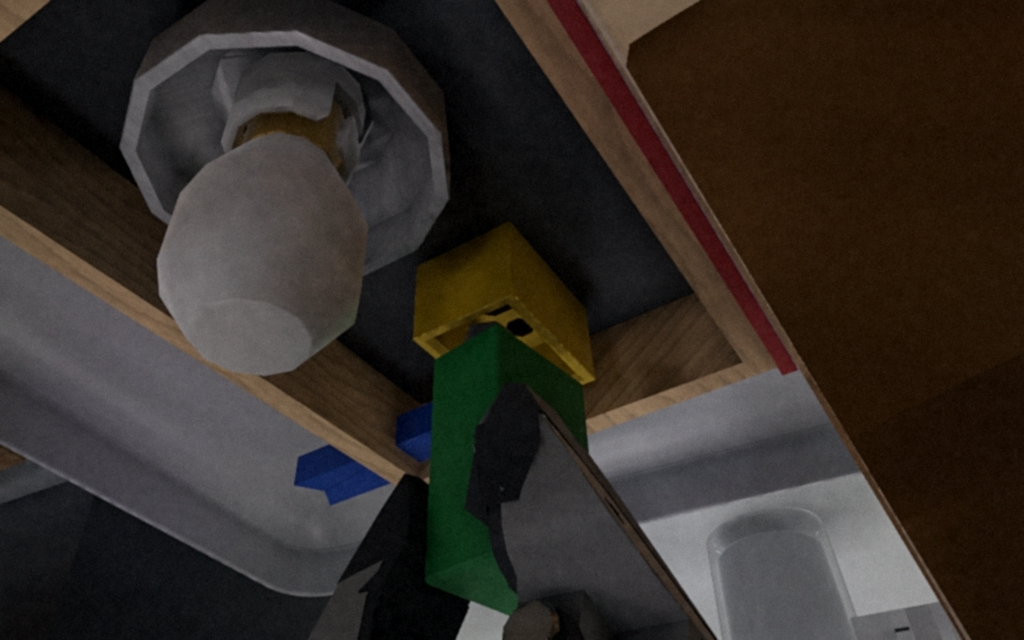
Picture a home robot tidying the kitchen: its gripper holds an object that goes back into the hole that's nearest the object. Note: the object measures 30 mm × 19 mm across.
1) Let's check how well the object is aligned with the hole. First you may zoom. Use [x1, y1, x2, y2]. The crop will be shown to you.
[250, 130, 760, 640]
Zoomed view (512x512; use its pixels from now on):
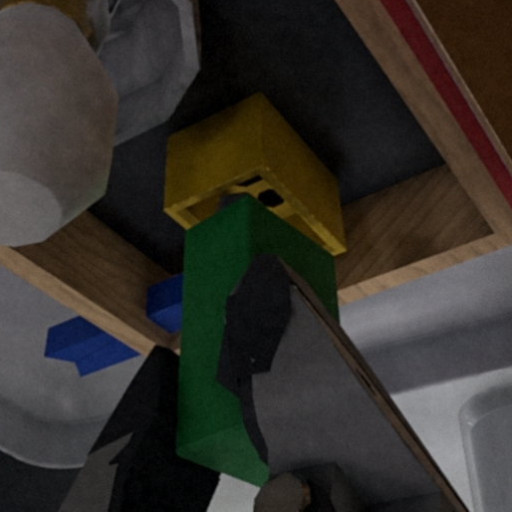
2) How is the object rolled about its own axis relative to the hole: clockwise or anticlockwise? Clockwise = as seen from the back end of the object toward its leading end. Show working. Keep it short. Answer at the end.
Across its leading end, its midline runs from (239, 225) to (273, 207)
Matched to the hole, that would run from (237, 224) to (275, 208)
So it's rolled about 9° anticlockwise
Answer: anticlockwise
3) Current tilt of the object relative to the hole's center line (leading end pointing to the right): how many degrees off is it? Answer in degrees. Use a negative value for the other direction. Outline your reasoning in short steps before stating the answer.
Leading end at (255, 216)
50 mm back along its center line: (261, 431)
If it were straight, that would be at (265, 430)
The difference has a component of 3.8 px to the left
At about 5.46 px/mm, that's 3.8 / 5.46 = 0.7 mm
Its back end leans asin(0.7 / 50) = 1° that way, so its leading end points to the right
Answer: +1
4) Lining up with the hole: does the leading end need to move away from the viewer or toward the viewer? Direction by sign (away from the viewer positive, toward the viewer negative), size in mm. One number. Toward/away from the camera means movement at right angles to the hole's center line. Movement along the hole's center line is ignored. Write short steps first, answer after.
Leading end at (255, 216), hole at (258, 231)
Gap along the axis ≈ 3.1 mm
Pushed straight in, it lands at (255, 205)
Its miss has a component of 26.0 px toward the viewer
Scale that way ≈ 2.7 px/mm
Offset = 26.0 / 2.7 = 9.6 mm
Answer: +9.6
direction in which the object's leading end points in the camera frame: [-0.03, -0.77, 0.64]
